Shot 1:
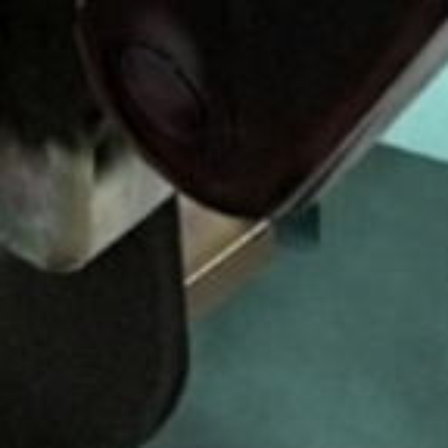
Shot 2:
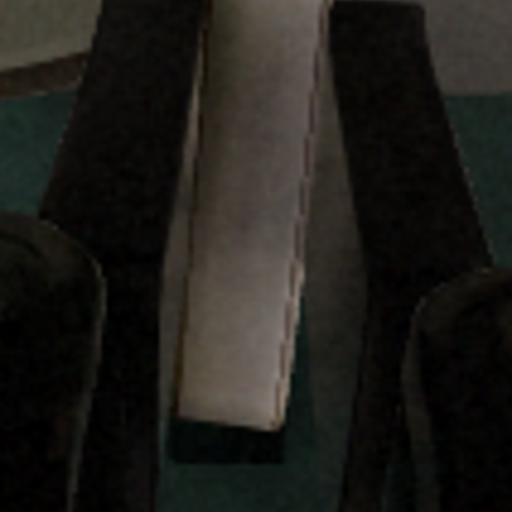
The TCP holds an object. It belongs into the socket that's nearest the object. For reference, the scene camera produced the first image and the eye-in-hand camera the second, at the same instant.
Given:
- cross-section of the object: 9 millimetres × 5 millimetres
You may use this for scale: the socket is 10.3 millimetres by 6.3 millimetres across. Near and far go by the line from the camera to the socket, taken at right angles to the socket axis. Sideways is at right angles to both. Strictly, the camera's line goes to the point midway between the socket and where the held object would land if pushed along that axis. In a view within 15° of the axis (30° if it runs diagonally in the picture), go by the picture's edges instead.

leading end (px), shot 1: [233, 219]
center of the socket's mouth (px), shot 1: [271, 210]
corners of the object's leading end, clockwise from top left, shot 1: [193, 175], [277, 221], [274, 265], [193, 218]
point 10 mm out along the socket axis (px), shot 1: [196, 256]
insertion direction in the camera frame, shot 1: [0.73, -0.38, 0.57]
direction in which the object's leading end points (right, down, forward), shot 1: [0.73, -0.48, 0.49]
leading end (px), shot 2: [228, 408]
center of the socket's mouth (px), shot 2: [229, 435]
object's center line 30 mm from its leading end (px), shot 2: [259, 98]
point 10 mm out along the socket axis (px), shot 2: [235, 357]
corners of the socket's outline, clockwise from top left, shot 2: [166, 408], [288, 408], [293, 463], [167, 463]
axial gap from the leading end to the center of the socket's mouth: 5.5 mm
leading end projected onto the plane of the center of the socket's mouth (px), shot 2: [225, 450]
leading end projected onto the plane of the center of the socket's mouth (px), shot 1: [274, 195]

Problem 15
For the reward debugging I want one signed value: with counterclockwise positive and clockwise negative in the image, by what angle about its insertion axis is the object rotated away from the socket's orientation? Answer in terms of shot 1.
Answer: -10.9°

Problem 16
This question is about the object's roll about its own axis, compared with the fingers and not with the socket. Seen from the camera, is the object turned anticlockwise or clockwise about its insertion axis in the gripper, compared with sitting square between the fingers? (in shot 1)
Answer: Clockwise

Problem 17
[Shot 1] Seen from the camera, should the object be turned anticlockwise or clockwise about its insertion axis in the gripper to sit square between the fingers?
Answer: Anticlockwise

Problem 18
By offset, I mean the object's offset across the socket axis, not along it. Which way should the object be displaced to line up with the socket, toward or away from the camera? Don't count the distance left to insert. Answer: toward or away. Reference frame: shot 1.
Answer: away

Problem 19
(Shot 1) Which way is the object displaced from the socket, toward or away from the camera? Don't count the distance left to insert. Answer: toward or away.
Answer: toward

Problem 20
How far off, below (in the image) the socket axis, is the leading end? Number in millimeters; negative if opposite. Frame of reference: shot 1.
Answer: -1.0

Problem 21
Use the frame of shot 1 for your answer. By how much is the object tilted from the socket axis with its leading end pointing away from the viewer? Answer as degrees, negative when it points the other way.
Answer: -6.0

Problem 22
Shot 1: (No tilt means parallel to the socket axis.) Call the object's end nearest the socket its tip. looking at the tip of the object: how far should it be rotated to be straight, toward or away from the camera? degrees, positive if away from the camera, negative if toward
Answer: +6.0°

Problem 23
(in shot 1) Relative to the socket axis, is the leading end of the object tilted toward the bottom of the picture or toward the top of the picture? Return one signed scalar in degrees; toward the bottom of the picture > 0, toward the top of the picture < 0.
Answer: -4.7

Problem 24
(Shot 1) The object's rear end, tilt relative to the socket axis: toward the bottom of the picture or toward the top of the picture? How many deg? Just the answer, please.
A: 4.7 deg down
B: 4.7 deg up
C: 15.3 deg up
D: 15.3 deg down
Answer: A

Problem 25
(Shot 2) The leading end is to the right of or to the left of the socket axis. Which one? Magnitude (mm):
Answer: left, 0.2 mm
